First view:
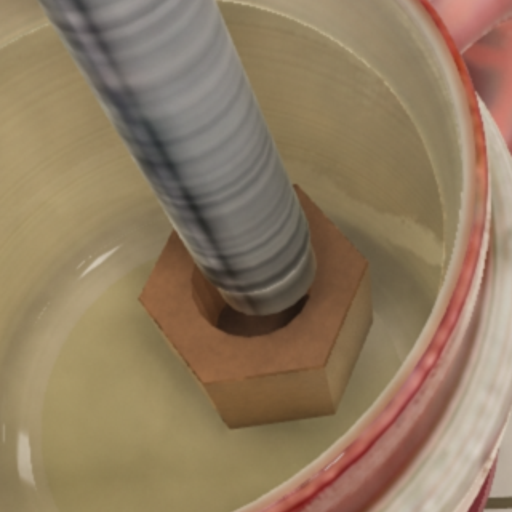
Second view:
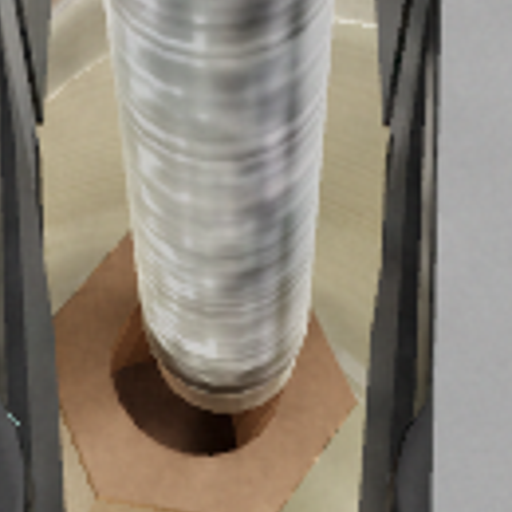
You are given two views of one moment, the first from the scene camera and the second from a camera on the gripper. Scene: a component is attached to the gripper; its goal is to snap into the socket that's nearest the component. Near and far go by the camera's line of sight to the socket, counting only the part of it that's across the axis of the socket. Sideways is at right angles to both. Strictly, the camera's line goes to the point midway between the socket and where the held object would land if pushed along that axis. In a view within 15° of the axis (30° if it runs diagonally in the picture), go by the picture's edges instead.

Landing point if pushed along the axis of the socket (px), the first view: (271, 283)
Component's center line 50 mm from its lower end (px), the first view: (152, 46)
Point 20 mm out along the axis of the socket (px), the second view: (238, 298)
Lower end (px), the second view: (225, 349)
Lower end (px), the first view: (270, 278)
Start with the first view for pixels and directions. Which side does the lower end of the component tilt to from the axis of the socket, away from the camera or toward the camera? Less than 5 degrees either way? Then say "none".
Toward
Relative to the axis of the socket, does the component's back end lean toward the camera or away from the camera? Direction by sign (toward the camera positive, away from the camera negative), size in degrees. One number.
-12
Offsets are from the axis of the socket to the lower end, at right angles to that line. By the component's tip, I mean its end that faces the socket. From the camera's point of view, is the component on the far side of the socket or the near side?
The near side
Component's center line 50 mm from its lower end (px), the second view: (221, 130)
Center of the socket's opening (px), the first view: (251, 279)
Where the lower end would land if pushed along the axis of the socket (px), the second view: (222, 356)
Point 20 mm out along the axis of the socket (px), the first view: (231, 222)
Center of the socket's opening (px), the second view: (197, 369)
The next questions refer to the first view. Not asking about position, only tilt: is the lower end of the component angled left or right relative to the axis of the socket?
Right
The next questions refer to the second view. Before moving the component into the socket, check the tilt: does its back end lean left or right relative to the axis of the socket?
Left
